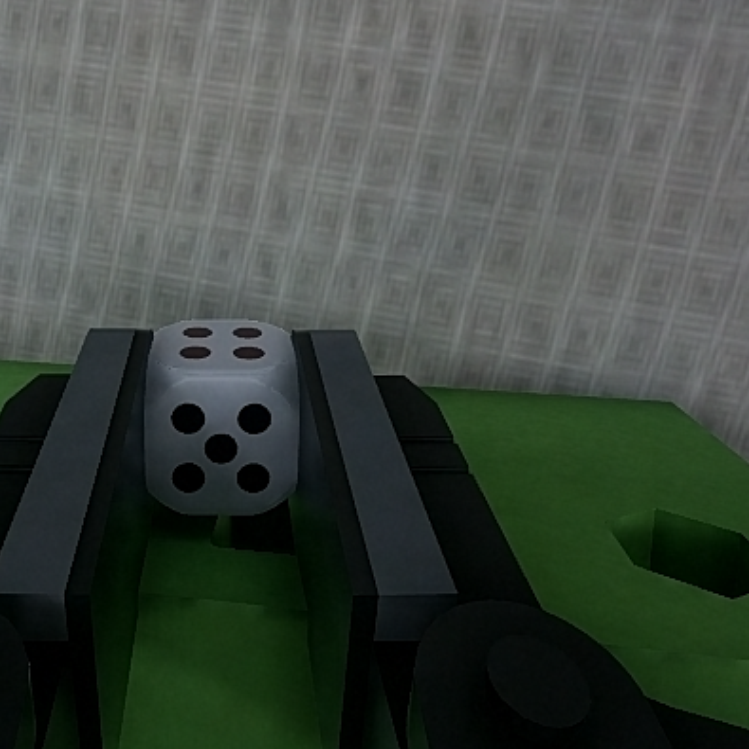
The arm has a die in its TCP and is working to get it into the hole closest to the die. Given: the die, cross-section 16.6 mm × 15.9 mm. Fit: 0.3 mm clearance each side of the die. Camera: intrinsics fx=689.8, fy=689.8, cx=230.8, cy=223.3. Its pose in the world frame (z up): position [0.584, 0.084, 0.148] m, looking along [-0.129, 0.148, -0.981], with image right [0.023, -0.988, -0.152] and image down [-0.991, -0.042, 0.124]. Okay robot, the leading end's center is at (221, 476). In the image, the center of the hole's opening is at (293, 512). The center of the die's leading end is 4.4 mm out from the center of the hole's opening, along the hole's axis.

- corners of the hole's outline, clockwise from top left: (231, 472), (366, 483), (372, 562), (208, 546)
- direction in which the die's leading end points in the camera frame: [-0.01, 0.98, 0.22]

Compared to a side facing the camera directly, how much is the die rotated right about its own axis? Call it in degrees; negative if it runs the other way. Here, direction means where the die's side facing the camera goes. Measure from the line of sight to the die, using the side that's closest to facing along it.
0

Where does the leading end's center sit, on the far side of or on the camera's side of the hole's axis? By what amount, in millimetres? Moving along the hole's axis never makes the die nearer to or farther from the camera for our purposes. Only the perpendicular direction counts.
camera's side, 0.4 mm

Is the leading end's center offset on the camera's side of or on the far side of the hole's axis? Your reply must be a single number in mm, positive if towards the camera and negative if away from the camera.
0.4

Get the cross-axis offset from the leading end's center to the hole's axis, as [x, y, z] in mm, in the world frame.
[0.1, -8.4, -1.4]

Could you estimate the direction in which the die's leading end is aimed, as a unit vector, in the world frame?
[-1.00, 0.00, -0.09]

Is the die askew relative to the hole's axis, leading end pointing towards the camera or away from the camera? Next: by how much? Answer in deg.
away, 5°

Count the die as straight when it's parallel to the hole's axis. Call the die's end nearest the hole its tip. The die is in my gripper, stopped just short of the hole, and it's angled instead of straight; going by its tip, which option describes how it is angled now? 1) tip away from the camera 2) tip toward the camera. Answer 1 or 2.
1

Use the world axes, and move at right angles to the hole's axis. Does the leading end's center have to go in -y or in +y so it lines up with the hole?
-y

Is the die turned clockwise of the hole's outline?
No.

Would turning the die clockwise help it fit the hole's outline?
Yes.
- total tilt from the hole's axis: 5°
